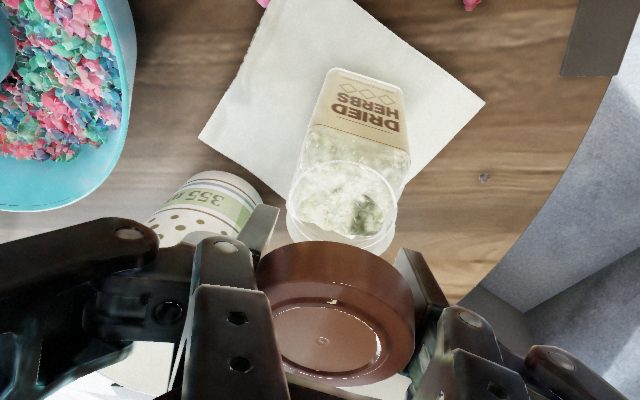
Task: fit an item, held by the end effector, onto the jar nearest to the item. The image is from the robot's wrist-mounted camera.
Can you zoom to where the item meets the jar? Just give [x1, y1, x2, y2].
[160, 80, 480, 400]
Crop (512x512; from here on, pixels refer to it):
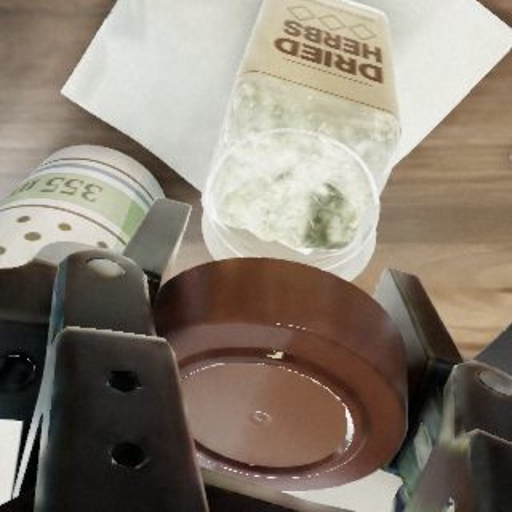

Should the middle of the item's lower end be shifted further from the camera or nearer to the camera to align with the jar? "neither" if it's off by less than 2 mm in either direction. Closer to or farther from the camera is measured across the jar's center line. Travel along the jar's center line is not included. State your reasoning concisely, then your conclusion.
Leading end at (270, 353), jar at (287, 233)
Gap along the axis ≈ 36.1 mm
Pushed straight on, it lands at (288, 224)
Its miss has a component of 9.6 px nearer to the camera
Scale that way ≈ 3.65 px/mm
Offset = 9.6 / 3.65 = 2.6 mm
=> Further

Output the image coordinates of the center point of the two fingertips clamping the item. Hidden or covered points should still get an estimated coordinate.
(272, 277)

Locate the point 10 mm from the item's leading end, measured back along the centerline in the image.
(262, 404)

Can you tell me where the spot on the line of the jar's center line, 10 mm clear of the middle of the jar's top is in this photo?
(283, 264)

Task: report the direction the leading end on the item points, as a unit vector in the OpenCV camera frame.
[0.14, -0.60, 0.79]

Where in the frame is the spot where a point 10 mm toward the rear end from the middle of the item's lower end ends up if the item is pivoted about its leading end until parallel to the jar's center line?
(263, 403)
